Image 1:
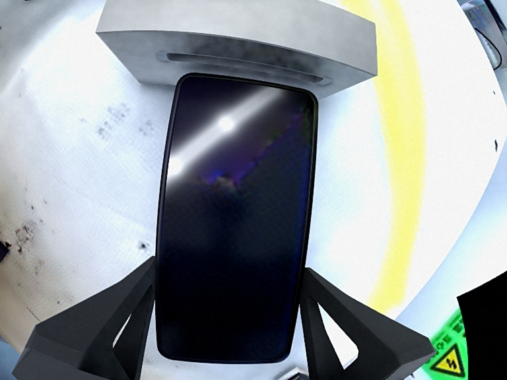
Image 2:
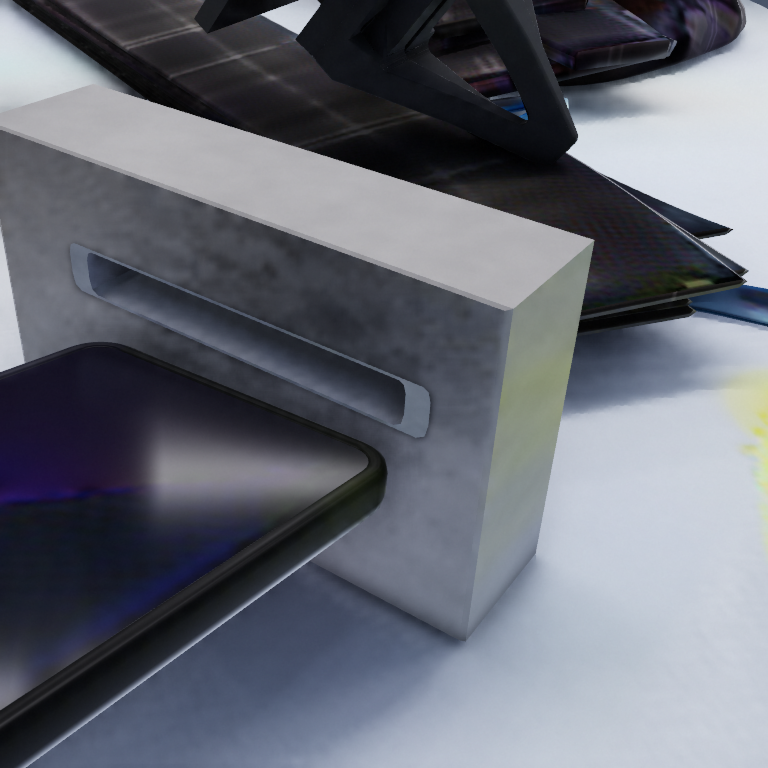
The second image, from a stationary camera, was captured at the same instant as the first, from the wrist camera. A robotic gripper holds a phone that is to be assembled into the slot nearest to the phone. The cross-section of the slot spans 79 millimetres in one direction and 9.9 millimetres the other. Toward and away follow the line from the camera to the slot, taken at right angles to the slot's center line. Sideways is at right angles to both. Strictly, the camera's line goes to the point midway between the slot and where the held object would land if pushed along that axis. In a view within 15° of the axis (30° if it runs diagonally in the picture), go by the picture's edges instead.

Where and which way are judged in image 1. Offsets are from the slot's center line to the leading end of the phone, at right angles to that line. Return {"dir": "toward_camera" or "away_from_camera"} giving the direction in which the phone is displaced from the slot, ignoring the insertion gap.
{"dir": "away_from_camera"}
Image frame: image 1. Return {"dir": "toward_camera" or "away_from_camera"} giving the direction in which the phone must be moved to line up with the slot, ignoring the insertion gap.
{"dir": "toward_camera"}
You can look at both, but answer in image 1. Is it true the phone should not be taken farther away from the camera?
Yes
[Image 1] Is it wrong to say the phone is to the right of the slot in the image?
No
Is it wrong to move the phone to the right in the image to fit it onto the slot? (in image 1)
Yes
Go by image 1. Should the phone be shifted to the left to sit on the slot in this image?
Yes
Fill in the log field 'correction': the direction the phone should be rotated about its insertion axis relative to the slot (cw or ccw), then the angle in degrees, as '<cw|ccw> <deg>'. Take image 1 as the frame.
cw 3
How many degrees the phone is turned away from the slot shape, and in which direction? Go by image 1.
3° counterclockwise
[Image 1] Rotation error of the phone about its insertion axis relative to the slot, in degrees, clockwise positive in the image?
-3
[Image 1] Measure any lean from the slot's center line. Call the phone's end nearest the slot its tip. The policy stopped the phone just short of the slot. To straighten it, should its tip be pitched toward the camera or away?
Its tip should be pitched toward the camera.
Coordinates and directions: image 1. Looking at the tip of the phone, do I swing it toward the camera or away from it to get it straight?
Toward
